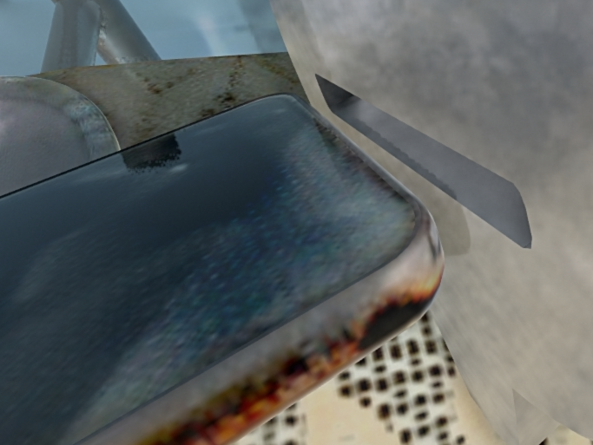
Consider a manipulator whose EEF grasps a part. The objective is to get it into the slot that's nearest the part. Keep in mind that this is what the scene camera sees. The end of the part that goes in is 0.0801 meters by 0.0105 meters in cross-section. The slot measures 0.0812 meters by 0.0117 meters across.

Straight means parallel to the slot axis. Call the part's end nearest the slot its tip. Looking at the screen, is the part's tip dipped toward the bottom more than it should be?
Yes
